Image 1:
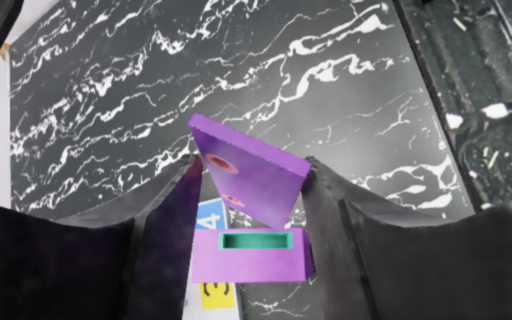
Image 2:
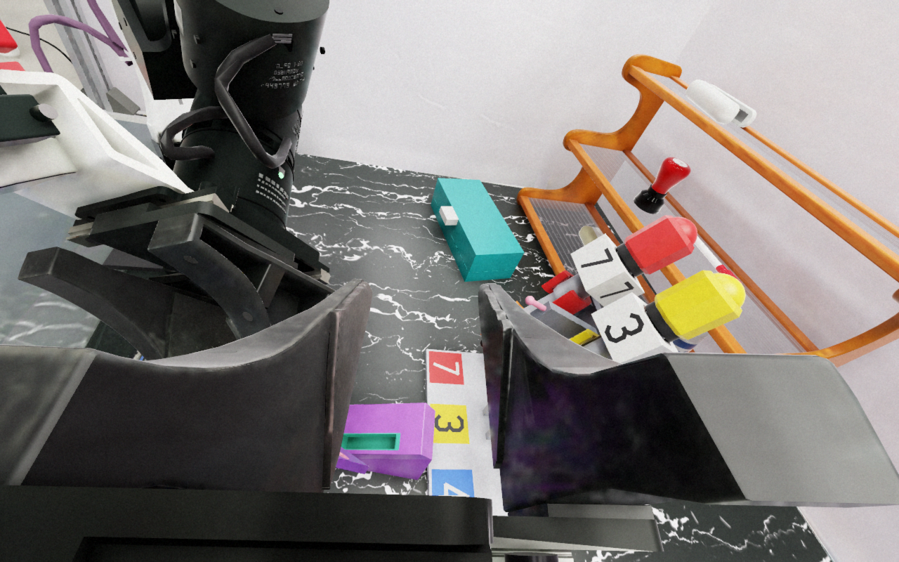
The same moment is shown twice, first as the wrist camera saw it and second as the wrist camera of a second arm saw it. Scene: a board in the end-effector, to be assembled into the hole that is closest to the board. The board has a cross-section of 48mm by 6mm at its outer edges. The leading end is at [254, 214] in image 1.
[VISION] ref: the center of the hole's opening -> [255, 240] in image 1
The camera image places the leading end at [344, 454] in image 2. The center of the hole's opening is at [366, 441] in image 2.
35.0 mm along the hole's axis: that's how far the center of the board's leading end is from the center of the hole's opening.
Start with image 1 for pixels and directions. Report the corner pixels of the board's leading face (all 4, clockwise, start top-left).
[227, 196], [285, 224], [282, 232], [223, 204]
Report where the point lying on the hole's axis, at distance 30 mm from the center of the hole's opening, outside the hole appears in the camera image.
[255, 235]
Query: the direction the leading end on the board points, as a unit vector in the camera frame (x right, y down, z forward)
[0.01, 0.36, 0.93]
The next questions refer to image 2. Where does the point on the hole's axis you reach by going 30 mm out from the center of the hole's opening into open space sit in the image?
[350, 434]
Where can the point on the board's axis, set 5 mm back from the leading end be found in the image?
[341, 453]
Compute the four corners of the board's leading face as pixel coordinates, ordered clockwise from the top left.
[325, 435], [369, 466], [364, 474], [320, 442]
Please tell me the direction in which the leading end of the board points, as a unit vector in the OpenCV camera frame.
[0.26, 0.54, 0.80]
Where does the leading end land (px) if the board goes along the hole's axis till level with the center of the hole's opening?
[364, 460]
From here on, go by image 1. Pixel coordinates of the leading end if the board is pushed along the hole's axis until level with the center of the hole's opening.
[254, 222]
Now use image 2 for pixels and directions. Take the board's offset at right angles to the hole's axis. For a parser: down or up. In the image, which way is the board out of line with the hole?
down
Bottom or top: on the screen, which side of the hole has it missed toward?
bottom
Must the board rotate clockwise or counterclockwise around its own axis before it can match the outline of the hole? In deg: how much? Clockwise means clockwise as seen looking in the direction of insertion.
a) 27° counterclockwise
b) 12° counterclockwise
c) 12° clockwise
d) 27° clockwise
a
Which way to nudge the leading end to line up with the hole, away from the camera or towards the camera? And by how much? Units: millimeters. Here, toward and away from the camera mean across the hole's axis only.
4.5 mm away
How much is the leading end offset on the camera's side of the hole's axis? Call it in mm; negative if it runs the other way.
4.5
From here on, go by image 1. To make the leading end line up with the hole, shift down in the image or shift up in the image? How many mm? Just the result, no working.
15.0 mm down
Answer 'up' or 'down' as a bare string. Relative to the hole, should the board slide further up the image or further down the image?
down
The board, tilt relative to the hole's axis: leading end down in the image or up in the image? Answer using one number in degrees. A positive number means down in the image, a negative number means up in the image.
0
